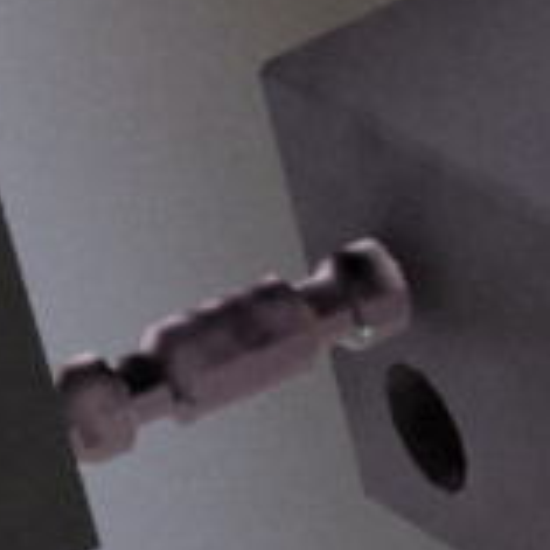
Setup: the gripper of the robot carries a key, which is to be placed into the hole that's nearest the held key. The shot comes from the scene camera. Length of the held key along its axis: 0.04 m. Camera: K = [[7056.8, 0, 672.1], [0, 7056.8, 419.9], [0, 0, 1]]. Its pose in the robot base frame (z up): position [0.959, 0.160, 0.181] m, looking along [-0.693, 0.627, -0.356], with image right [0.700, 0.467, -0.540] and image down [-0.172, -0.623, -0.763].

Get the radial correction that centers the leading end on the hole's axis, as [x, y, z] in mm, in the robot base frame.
[-3.2, -1.2, -7.9]

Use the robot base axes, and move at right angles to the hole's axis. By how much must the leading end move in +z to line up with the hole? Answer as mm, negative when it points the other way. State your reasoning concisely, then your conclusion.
Move down in the image ≈ 7.4 mm, along [0.14, -0.34, -0.93]
Move away from the camera ≈ 4.5 mm, along [-0.93, 0.29, -0.24]
z: 7.4 × -0.93 + 4.5 × -0.24 = -8.0 mm
Final answer: -8.0

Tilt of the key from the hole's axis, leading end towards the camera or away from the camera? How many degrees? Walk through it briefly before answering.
If it were straight, the key would be seen about 67° from end-on
It's seen about 63° from end-on
Its rear end leans 67 - 63 = 4° towards the camera, so its leading end points away from the camera
Final answer: Away, 4°

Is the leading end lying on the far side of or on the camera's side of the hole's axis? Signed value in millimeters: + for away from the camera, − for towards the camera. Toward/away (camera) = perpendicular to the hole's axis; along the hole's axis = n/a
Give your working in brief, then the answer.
Leading end at (382, 285), hole at (426, 428)
Gap along the axis ≈ 0.6 mm
Pushed straight in, it lands at (392, 280)
Its miss has a component of 34.6 px towards the camera
Scale that way ≈ 7.69 px/mm
Offset = 34.6 / 7.69 = 4.5 mm
Final answer: -4.5

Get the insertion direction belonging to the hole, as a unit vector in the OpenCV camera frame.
[0.81, -0.41, 0.41]

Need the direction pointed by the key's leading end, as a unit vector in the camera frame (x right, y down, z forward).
[0.80, -0.36, 0.47]

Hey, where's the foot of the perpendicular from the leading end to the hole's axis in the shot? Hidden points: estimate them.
(416, 432)
